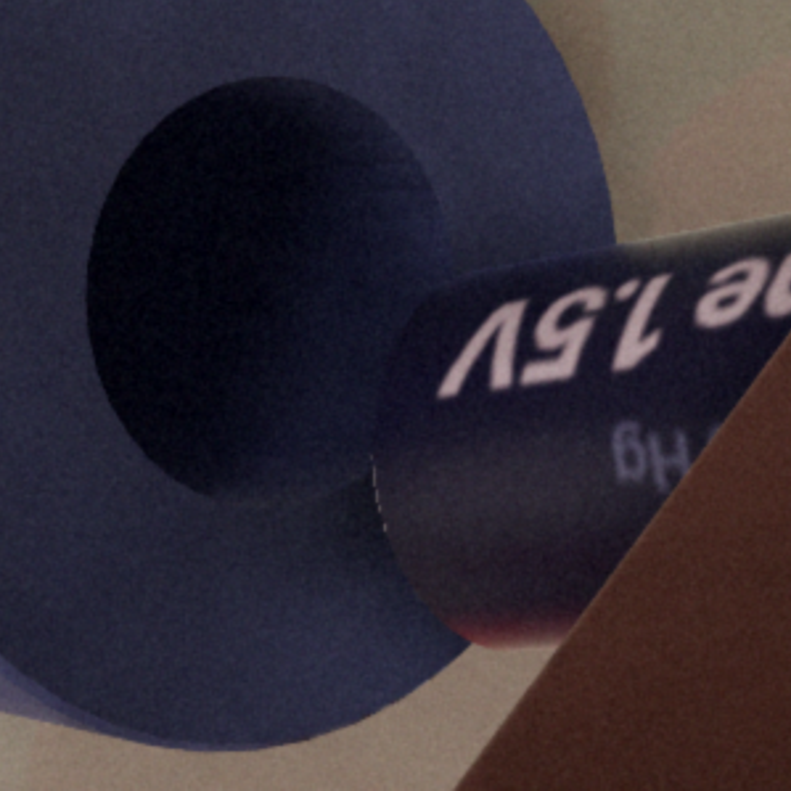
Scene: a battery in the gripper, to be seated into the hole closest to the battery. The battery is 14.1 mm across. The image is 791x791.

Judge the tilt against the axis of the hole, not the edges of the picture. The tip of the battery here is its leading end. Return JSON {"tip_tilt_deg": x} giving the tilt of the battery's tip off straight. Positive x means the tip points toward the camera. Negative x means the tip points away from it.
{"tip_tilt_deg": 9}

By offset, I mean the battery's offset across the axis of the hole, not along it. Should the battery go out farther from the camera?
No

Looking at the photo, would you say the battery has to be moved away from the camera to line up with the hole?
No

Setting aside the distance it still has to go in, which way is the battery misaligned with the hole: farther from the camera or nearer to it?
Farther

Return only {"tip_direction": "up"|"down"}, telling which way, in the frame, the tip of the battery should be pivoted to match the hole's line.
{"tip_direction": "up"}

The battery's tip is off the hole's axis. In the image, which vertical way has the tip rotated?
Down

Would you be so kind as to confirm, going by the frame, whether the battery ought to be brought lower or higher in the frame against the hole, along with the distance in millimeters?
Higher, 6 mm
